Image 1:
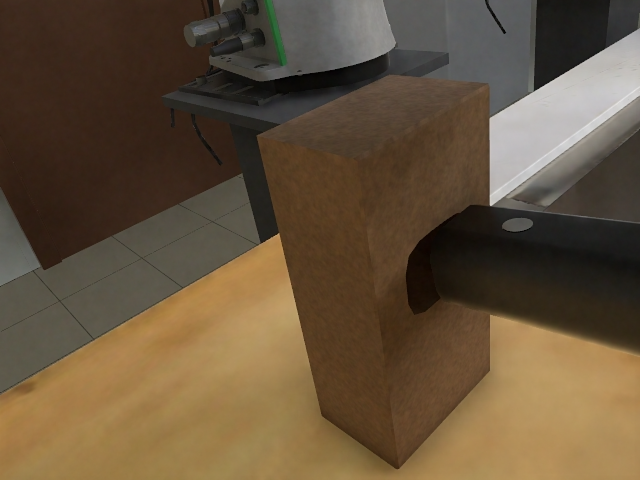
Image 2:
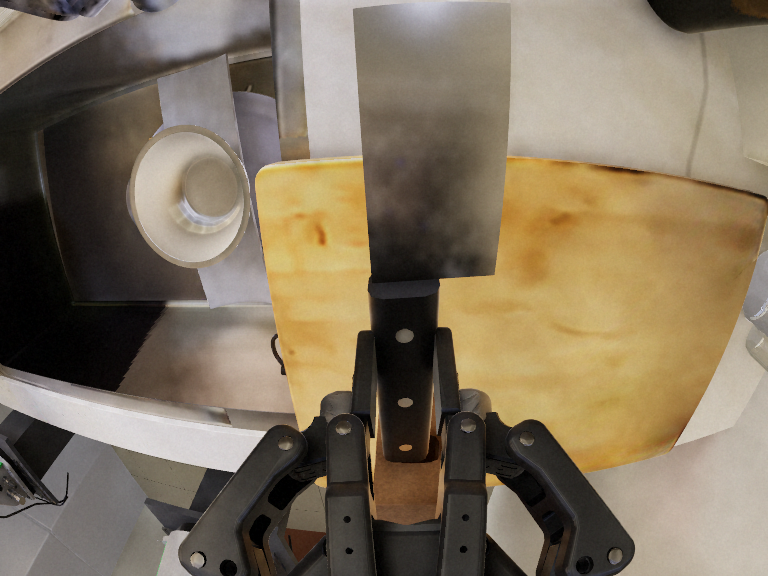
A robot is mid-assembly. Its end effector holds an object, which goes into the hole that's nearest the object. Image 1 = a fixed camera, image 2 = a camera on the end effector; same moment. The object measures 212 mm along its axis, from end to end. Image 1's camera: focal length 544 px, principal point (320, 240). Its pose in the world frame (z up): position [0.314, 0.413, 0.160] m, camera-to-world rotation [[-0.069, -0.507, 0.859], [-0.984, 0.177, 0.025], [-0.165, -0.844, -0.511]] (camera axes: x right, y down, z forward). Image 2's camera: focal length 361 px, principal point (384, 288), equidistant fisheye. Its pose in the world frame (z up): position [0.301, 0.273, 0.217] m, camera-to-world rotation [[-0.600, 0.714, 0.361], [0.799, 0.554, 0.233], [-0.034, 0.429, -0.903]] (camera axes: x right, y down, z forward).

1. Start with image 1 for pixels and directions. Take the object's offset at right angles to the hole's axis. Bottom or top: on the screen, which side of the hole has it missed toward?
top
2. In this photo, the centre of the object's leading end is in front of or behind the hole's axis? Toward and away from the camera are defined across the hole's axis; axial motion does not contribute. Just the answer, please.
Behind
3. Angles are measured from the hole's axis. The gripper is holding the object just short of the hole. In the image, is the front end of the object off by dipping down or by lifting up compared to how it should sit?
down
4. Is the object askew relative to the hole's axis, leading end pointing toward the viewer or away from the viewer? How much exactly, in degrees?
Away, 6 degrees
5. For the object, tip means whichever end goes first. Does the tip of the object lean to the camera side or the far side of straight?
It leans to the far side, by 6°.
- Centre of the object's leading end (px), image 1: (459, 251)
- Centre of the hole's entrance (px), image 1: (440, 262)
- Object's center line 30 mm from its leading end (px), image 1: (573, 272)
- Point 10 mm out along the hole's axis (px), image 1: (474, 274)
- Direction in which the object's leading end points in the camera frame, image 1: [-0.65, -0.14, 0.75]
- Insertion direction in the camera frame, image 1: [-0.69, -0.27, 0.67]
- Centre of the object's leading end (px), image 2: (405, 447)
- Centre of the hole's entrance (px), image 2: (416, 448)
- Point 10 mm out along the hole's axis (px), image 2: (416, 437)
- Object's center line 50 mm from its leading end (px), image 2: (404, 396)
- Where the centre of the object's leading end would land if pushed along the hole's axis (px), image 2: (405, 449)
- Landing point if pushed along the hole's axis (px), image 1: (454, 249)
